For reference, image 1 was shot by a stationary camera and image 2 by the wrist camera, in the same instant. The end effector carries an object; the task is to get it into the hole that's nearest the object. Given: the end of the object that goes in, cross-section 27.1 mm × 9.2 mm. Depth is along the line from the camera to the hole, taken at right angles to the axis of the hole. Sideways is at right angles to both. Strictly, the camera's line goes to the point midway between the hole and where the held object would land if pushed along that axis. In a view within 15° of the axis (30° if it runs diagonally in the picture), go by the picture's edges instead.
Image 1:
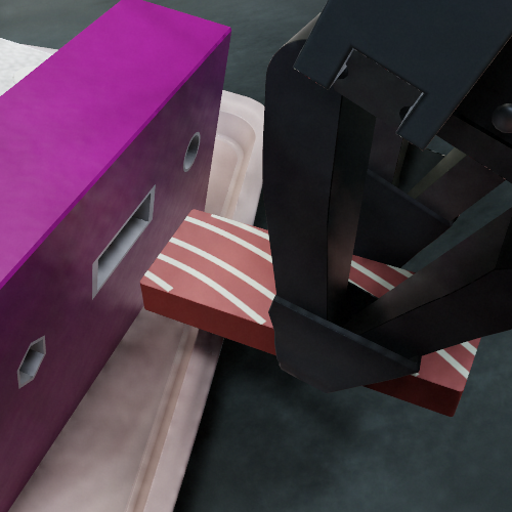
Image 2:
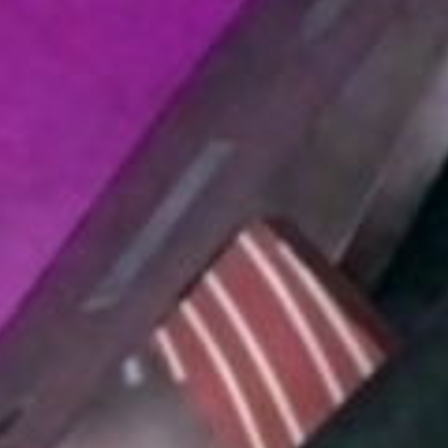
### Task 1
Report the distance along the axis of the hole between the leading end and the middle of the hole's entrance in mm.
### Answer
11 mm
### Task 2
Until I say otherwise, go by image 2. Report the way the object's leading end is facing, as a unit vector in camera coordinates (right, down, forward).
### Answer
[-0.64, -0.66, 0.38]
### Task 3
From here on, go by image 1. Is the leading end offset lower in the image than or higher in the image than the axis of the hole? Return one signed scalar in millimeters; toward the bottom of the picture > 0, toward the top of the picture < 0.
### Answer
0
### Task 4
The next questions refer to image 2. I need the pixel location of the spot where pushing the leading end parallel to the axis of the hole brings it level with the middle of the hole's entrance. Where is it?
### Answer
[159, 227]
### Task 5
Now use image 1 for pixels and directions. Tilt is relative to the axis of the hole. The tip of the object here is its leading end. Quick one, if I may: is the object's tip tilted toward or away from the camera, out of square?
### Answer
Away
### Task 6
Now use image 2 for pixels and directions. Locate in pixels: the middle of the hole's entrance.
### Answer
[158, 227]
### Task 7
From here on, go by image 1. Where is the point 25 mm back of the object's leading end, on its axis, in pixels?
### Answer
[263, 287]
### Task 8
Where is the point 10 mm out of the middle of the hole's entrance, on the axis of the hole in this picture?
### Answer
[162, 253]
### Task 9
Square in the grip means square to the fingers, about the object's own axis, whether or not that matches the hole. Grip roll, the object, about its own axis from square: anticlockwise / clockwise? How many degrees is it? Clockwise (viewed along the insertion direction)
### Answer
6° anticlockwise
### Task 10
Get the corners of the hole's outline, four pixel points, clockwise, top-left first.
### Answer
[151, 192], [148, 222], [97, 290], [98, 259]
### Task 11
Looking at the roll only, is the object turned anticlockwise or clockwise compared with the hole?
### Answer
Anticlockwise
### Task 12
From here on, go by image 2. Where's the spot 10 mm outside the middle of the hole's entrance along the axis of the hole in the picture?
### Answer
[207, 271]
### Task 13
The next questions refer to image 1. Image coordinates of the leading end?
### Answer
[167, 257]
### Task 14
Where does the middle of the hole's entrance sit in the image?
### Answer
[125, 239]
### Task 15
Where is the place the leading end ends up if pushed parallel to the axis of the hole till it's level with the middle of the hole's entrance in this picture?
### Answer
[124, 241]
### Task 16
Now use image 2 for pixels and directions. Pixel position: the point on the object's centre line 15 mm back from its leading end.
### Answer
[280, 353]
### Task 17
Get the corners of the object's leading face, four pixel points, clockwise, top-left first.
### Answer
[256, 214], [286, 212], [177, 335], [144, 342]
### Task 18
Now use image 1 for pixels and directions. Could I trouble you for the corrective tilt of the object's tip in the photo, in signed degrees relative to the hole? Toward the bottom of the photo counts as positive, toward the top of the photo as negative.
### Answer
-2°
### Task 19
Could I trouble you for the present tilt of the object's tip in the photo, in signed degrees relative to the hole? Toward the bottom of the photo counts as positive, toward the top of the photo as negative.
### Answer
+2°
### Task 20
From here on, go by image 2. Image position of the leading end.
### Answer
[215, 278]
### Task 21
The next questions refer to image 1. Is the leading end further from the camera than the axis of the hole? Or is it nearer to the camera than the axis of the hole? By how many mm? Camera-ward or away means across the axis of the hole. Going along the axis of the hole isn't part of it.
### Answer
0 mm
